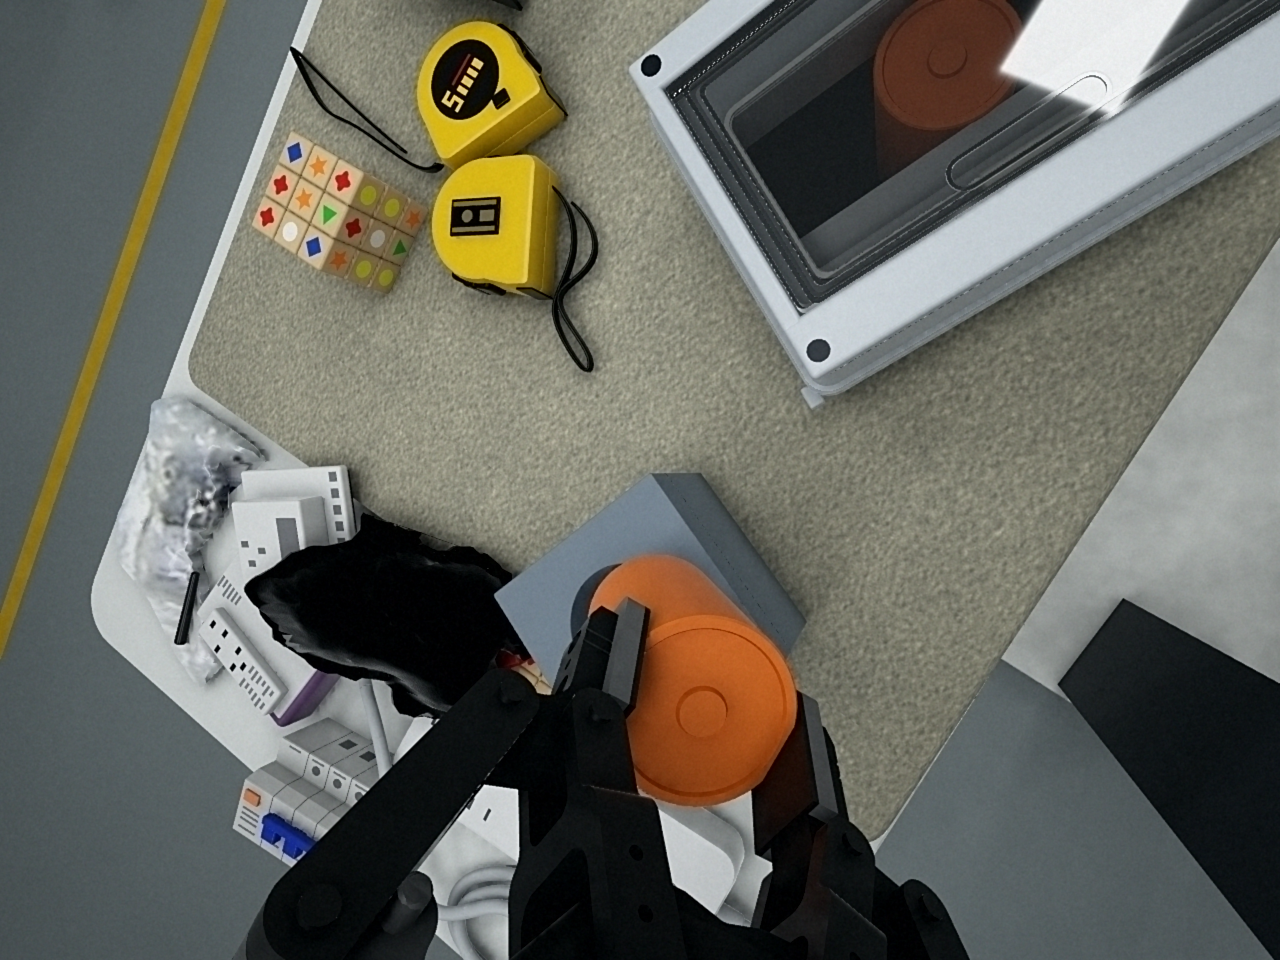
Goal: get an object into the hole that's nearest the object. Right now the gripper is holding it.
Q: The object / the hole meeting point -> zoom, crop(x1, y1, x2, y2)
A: crop(420, 240, 1010, 830)
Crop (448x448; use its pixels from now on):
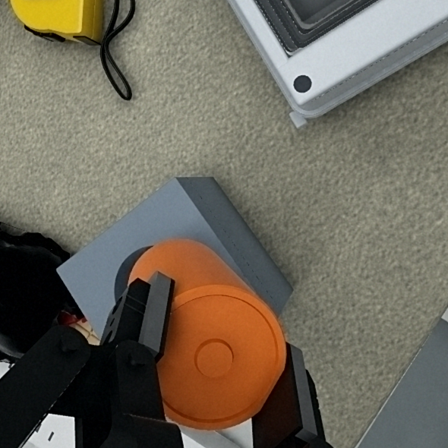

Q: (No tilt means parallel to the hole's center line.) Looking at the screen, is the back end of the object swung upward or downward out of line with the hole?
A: downward

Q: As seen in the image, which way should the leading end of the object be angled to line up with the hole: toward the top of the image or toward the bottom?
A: bottom

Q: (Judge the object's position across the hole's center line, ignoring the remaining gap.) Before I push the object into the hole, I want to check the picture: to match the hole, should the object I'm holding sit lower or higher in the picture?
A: lower

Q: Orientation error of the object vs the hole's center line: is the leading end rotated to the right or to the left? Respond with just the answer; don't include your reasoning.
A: Left

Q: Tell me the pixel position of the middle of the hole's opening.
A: x=158, y=294

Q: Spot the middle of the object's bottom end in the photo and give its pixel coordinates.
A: x=178, y=289

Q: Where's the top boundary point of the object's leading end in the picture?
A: x=179, y=238

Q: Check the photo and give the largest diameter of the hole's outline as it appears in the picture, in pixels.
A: 98 px

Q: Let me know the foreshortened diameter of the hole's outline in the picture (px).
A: 88 px

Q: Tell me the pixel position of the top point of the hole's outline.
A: x=158, y=245

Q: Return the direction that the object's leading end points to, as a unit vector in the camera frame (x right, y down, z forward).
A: [-0.12, -0.08, 0.99]

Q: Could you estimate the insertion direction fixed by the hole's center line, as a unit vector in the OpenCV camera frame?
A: [0.33, -0.01, 0.94]

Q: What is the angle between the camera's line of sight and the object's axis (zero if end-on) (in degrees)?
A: 18°

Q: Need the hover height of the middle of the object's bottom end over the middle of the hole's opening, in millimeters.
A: 33 mm

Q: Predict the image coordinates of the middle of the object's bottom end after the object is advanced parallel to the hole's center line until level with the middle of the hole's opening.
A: x=198, y=276
